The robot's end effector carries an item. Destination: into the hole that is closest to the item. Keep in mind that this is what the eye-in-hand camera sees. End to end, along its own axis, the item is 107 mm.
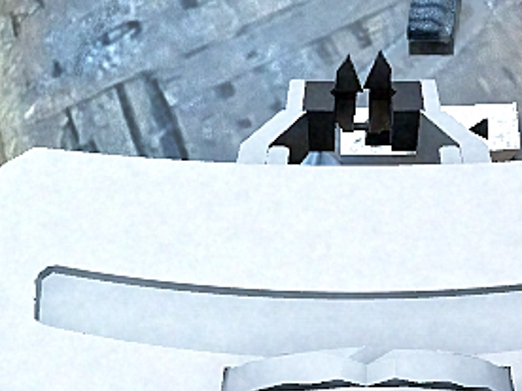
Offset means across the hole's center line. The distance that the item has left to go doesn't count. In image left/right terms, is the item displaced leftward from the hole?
Yes
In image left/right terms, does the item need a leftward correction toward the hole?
No
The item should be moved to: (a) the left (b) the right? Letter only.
b
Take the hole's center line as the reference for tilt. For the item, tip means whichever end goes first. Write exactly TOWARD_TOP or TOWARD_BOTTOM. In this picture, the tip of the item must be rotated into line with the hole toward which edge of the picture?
TOWARD_BOTTOM
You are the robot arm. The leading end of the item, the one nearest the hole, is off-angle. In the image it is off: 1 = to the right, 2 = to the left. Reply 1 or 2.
2
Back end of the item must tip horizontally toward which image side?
Left
